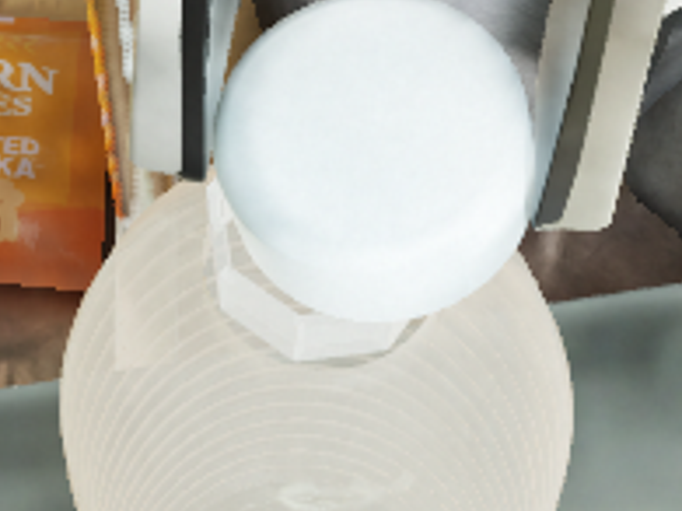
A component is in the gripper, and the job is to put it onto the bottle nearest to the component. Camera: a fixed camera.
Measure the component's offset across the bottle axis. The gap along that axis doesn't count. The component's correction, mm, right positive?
-5.3 mm

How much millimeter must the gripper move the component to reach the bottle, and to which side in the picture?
5.3 mm to the left

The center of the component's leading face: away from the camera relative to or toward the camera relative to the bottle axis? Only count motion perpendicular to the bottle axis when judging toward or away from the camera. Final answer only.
Away

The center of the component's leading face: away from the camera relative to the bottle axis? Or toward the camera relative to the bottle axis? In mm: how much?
Away, 2.1 mm

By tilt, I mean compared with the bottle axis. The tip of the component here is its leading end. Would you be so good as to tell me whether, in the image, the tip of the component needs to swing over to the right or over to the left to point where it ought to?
It needs to swing 11° over to the left.

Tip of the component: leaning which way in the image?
Right

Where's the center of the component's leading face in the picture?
(383, 182)

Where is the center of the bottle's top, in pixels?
(325, 215)

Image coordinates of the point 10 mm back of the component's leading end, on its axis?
(369, 133)

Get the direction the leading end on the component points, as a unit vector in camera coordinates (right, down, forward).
[0.20, 0.53, 0.82]

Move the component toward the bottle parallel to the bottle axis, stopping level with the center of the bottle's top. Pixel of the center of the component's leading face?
(380, 203)

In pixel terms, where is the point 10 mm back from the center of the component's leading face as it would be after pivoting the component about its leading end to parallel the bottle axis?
(390, 135)
